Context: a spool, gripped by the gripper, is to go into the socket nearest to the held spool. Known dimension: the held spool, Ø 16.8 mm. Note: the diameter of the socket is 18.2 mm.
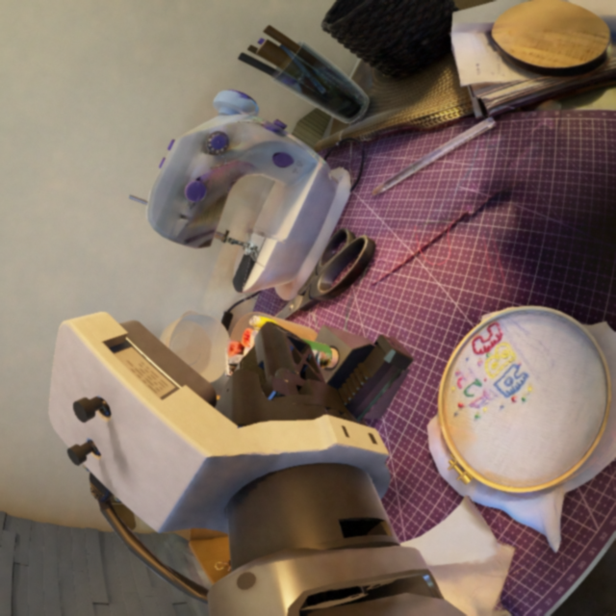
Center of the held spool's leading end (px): (331, 358)
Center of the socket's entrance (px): (330, 358)
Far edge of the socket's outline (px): (321, 356)
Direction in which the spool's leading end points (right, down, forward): [0.78, 0.25, 0.57]
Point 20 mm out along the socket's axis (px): (307, 353)
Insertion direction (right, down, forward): [0.77, 0.26, 0.58]
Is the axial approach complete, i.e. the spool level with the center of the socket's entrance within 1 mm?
Yes
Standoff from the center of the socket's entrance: 0.4 mm
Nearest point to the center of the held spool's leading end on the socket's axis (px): (329, 358)
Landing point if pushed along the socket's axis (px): (332, 358)
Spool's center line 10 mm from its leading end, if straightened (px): (320, 355)
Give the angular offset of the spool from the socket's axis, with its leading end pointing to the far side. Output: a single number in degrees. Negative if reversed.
0
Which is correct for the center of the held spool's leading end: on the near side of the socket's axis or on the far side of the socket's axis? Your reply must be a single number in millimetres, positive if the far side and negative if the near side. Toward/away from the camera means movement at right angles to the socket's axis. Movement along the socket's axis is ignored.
-1.8
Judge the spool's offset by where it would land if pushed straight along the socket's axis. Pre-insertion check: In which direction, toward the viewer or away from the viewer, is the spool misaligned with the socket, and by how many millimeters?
Toward the viewer, 1.8 mm
